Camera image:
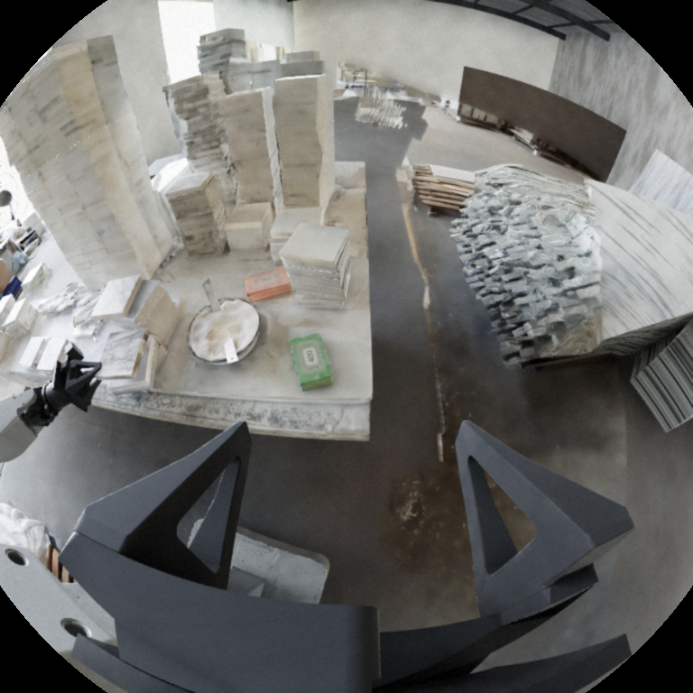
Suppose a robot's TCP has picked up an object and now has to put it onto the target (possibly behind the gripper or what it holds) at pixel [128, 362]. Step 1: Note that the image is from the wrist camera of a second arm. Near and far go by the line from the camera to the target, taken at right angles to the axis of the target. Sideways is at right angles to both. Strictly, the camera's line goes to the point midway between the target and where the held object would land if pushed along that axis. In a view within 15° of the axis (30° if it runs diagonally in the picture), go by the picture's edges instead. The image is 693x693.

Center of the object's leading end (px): (123, 356)
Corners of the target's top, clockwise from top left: (114, 347), (152, 336), (145, 380), (106, 389)
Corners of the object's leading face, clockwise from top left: (113, 337), (150, 332), (135, 378), (98, 380)
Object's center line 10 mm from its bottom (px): (120, 353)
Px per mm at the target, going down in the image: 0.5
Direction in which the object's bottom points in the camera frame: [0.01, 0.56, 0.83]
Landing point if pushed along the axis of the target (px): (131, 363)

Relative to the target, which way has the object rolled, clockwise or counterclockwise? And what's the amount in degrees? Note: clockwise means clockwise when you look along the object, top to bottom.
Clockwise, 10°

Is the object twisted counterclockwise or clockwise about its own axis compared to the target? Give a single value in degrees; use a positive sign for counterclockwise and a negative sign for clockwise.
-10

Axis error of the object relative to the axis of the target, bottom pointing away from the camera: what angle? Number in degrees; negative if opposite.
-1

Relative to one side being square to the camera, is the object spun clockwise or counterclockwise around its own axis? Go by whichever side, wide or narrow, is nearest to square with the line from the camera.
Counterclockwise

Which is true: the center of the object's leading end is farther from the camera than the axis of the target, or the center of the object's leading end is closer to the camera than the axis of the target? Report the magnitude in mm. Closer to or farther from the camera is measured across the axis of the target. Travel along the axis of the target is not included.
Unclear from this view: probably between 15 mm closer and 1 mm closer. A closer look or another angle would help.

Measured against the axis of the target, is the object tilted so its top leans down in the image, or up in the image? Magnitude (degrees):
0°
